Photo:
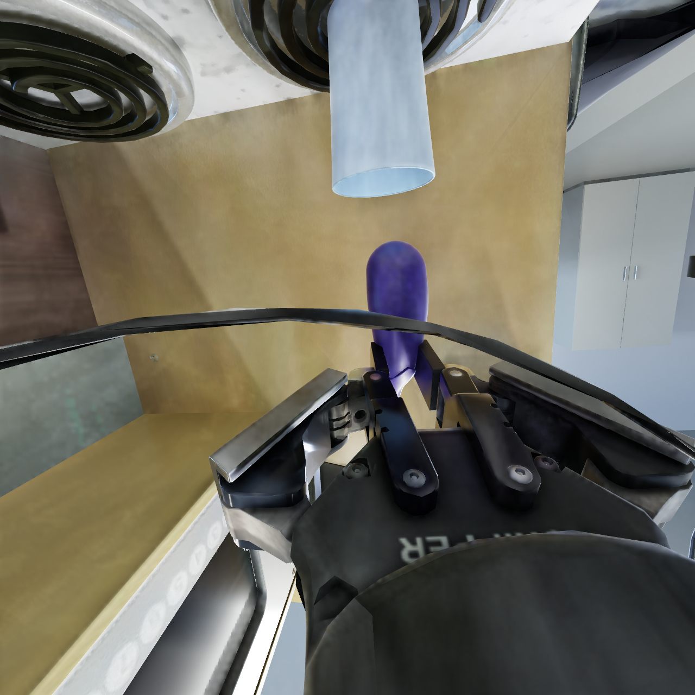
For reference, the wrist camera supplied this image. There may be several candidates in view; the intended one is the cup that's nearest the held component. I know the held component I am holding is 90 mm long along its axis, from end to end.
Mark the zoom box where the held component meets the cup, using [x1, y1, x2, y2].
[220, 130, 620, 530]
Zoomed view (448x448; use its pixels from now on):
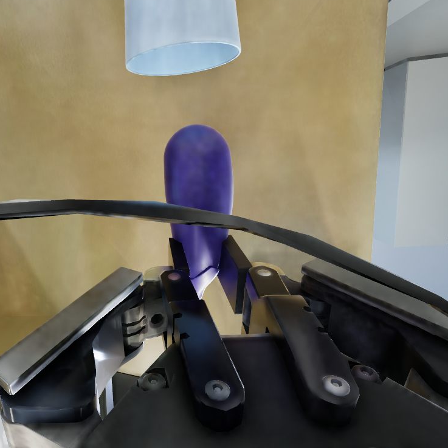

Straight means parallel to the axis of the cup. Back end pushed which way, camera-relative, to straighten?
Toward the camera.

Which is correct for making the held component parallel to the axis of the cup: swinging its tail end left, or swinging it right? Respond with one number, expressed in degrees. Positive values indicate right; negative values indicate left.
0

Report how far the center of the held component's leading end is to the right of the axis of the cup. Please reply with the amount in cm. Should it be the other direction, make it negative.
0.4

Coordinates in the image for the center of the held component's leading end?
(194, 124)

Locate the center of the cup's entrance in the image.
(182, 61)

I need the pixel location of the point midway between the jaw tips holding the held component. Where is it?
(198, 250)

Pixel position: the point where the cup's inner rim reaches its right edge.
(238, 53)

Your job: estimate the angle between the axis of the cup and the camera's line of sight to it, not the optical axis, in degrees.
77°

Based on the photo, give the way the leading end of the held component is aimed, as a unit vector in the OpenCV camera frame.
[-0.10, -0.95, -0.31]

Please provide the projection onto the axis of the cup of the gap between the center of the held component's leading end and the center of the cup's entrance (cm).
2.6 cm

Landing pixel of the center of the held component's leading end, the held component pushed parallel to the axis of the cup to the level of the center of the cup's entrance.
(190, 59)
